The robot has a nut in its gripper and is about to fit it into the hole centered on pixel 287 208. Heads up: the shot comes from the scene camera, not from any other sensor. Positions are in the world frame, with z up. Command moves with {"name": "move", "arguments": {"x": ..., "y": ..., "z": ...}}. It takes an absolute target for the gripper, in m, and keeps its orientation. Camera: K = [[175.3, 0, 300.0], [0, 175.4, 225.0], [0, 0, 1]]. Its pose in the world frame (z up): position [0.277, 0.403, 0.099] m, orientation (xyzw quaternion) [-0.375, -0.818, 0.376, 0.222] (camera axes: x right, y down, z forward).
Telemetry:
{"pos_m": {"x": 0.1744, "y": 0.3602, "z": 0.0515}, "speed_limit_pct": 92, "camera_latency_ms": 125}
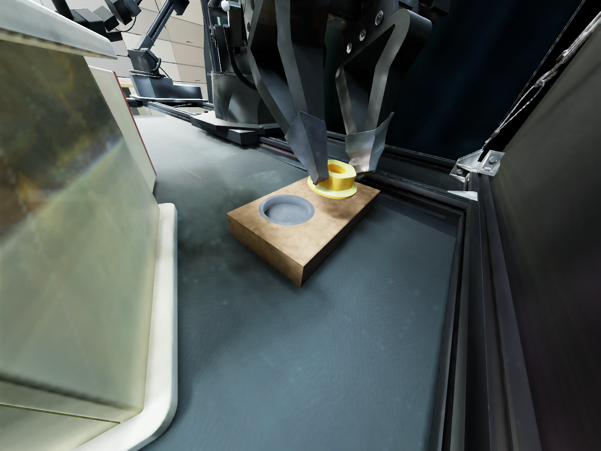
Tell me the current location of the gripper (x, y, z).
{"x": 0.1744, "y": 0.3602, "z": 0.0515}
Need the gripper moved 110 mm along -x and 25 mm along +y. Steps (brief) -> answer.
Now at {"x": 0.1744, "y": 0.3602, "z": 0.0515}
Move by {"x": -0.1100, "y": 0.0250, "z": 0.0000}
x: 0.1744 - 0.1100 = 0.0644
y: 0.3602 + 0.0250 = 0.3852
z: 0.0515 + 0.0000 = 0.0515
=> {"name": "move", "arguments": {"x": 0.0644, "y": 0.3852, "z": 0.0515}}
